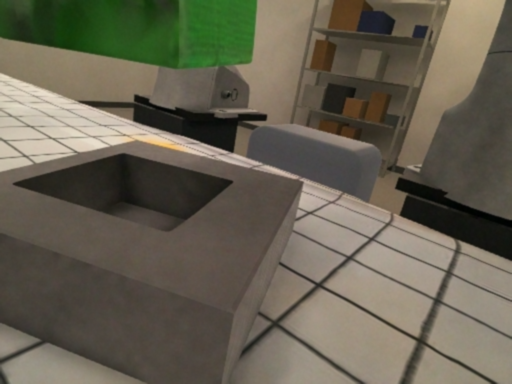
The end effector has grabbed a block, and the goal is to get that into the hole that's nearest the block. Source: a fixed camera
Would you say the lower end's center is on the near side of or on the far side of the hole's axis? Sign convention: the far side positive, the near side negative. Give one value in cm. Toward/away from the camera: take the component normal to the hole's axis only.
-0.9

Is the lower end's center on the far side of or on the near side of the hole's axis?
Near side

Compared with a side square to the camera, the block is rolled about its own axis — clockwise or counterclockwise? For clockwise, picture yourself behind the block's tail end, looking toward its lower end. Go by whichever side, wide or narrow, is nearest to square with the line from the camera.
Clockwise

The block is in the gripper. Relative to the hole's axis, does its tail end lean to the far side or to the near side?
Near side

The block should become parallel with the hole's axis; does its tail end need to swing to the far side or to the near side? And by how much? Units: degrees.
Far side, 3.9 degrees

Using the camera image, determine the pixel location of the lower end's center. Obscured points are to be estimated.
[146, 53]

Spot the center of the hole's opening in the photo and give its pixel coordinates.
[140, 182]

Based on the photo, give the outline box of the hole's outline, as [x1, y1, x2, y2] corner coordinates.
[8, 152, 235, 233]

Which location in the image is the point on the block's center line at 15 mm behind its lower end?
[145, 7]

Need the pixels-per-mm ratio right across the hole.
2.3

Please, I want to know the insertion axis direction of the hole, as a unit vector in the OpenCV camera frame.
[-0.17, 0.92, 0.34]

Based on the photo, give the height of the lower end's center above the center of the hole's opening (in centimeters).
5.5 cm

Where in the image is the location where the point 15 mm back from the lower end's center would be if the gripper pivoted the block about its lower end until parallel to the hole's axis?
[148, 8]

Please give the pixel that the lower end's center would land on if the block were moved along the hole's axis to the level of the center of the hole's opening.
[139, 189]
